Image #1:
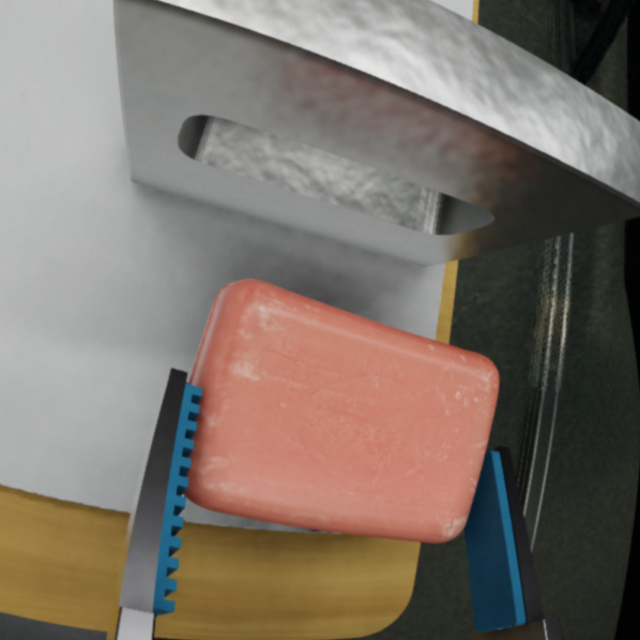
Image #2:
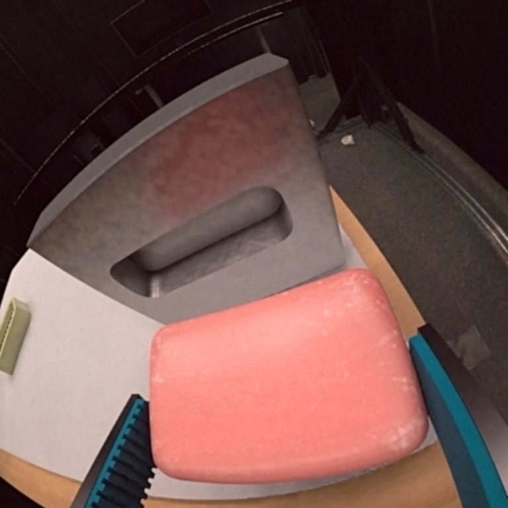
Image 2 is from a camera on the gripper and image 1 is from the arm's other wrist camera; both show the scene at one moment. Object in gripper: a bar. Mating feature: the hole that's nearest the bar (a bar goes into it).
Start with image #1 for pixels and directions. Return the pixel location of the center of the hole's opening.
(337, 183)
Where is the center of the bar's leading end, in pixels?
(369, 321)
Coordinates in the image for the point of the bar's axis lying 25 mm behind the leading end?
(345, 414)
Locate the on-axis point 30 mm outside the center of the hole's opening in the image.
(311, 301)
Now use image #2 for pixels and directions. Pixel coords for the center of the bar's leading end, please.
(258, 310)
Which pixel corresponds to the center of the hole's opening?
(195, 253)
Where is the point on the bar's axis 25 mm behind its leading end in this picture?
(269, 383)
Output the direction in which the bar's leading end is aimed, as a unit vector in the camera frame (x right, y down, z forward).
[-0.13, -0.77, 0.62]
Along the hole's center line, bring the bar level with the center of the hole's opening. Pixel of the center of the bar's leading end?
(241, 243)
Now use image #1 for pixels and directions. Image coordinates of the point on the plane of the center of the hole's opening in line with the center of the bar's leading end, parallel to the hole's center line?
(390, 210)
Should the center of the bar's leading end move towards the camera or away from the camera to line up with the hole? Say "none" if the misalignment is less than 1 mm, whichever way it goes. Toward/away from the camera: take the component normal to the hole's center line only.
towards
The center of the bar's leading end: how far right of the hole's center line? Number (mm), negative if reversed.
15
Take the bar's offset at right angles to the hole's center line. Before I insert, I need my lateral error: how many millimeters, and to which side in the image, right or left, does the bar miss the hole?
15 mm, right
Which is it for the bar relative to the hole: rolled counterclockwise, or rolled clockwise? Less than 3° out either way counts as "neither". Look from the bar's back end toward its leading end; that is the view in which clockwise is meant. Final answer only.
neither
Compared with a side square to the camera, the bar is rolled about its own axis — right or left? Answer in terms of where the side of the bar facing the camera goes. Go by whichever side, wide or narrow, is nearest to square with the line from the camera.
right
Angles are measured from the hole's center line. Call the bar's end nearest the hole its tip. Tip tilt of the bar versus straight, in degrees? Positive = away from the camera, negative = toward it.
+3°
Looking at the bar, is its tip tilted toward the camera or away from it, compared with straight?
away
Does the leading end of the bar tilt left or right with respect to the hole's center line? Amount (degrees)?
4° right
